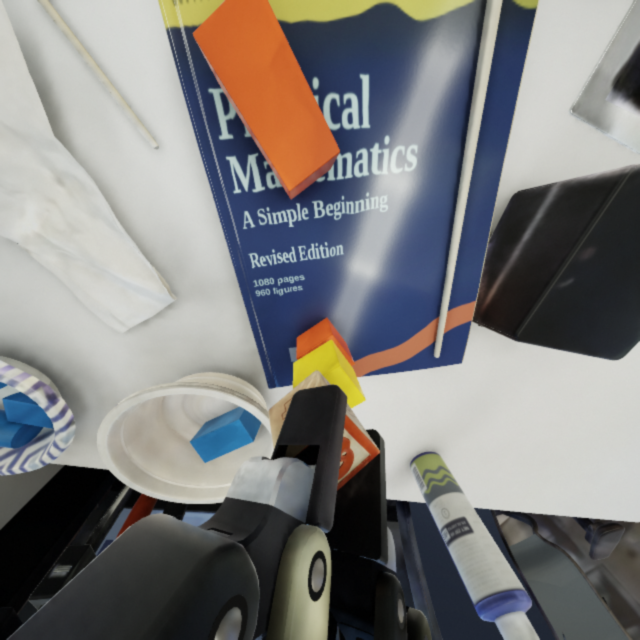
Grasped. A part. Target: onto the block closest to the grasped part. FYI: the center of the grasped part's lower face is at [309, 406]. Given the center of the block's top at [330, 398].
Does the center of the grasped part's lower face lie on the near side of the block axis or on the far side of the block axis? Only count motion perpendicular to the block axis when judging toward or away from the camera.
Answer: Near side
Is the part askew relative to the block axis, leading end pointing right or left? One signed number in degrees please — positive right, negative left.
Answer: -14
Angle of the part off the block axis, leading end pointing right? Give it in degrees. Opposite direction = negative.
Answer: -14
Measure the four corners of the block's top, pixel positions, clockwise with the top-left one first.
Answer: [291, 395], [340, 366], [367, 401], [321, 425]
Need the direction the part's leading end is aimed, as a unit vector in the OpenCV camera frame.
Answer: [-0.32, -0.29, 0.90]
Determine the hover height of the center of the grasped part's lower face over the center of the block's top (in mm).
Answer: 9 mm
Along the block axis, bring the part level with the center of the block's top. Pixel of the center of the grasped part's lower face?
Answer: [309, 392]
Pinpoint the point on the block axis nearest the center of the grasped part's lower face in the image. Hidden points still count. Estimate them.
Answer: [333, 411]
